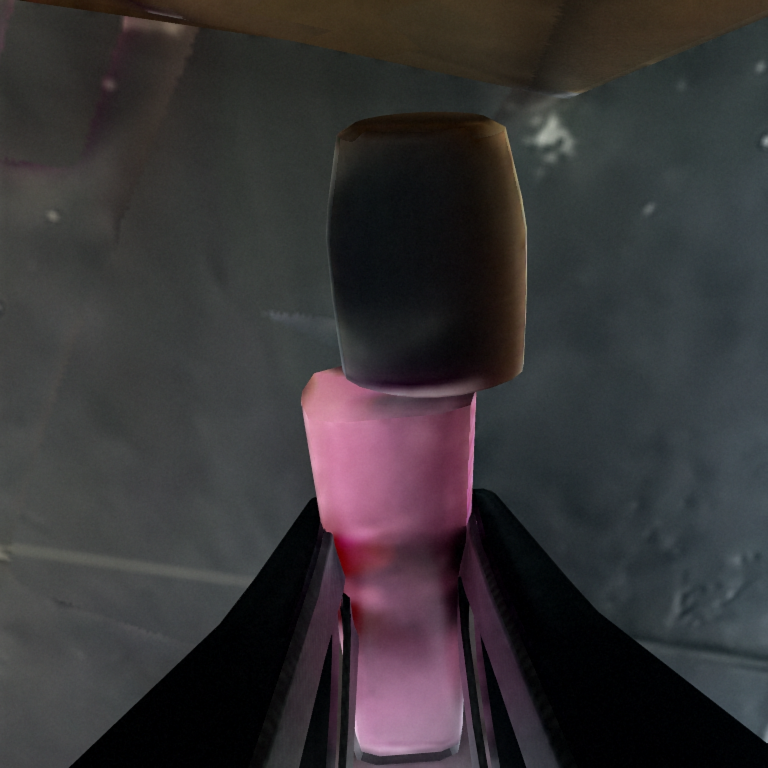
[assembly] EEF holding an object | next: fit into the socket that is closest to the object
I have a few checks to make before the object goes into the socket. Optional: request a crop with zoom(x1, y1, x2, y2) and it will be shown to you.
zoom(240, 368, 640, 768)
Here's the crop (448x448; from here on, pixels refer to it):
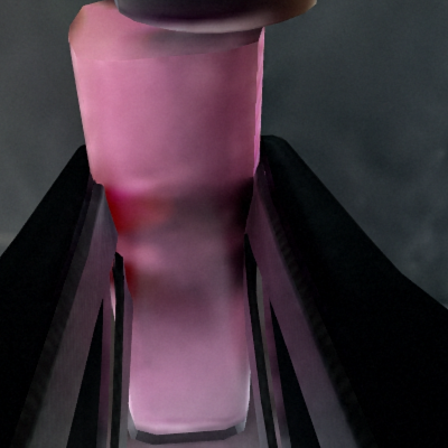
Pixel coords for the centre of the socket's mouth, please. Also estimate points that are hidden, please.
(185, 402)
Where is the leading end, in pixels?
(189, 400)
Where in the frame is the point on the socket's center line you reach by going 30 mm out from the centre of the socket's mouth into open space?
(182, 328)
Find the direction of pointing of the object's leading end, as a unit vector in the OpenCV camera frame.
[0.05, 0.77, 0.63]
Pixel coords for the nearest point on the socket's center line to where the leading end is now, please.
(185, 400)
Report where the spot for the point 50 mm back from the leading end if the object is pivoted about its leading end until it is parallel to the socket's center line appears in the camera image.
(185, 257)
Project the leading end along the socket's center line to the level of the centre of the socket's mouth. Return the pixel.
(189, 402)
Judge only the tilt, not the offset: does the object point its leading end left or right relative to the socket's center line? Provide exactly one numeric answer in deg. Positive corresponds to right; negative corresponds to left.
+1.0
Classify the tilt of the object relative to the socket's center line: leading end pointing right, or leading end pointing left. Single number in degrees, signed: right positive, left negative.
+1.0
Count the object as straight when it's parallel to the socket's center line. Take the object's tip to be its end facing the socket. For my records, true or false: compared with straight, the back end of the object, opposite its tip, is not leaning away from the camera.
False
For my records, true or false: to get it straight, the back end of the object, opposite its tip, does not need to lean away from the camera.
True
